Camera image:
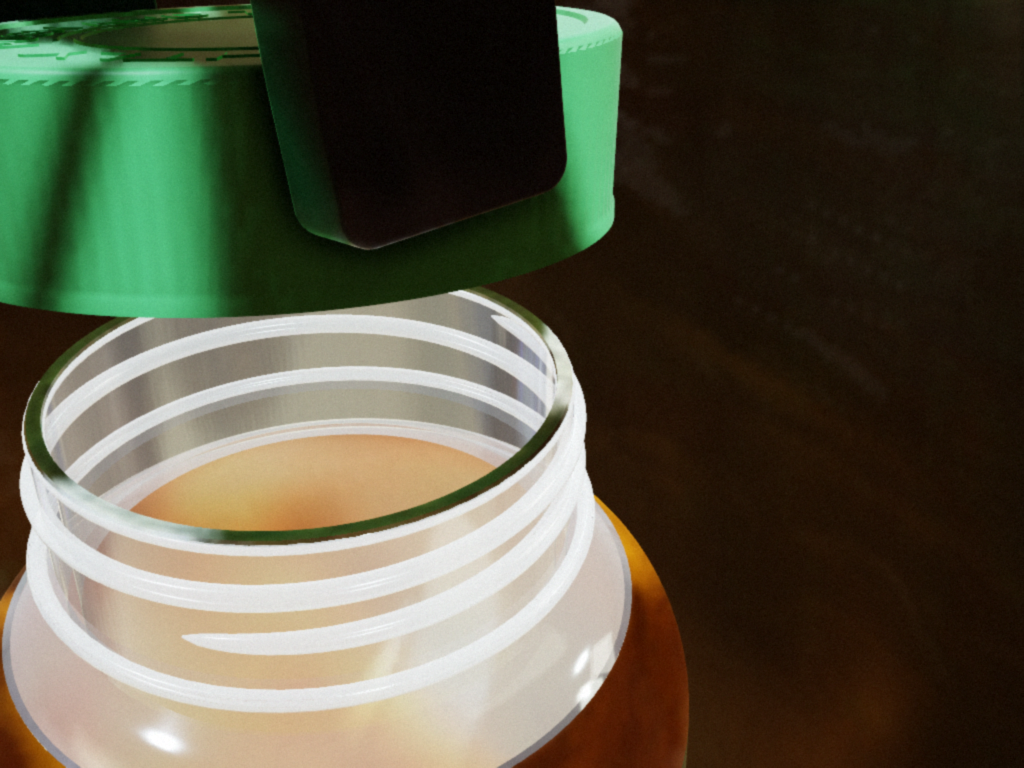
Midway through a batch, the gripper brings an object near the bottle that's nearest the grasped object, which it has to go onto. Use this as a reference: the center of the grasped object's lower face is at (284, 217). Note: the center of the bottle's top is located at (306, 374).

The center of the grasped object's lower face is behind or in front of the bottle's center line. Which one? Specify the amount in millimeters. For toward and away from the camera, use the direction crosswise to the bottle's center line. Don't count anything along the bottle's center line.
0.6 mm in front

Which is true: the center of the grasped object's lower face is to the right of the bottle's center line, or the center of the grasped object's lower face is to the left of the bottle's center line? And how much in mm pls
0.5 mm left

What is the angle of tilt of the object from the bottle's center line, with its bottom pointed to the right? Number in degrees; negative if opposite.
-1

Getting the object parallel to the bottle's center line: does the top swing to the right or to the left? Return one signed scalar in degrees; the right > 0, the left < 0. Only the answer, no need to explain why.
-1

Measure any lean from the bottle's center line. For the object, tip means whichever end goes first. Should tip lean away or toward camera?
away

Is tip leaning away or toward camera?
toward
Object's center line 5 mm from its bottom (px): (280, 169)
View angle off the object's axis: 77°
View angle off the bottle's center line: 62°
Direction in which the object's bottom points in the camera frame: [0.02, 0.93, 0.35]
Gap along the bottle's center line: 19.1 mm
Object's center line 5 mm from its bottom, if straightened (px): (279, 171)
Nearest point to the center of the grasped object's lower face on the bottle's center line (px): (288, 214)
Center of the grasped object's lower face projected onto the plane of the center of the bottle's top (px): (302, 377)
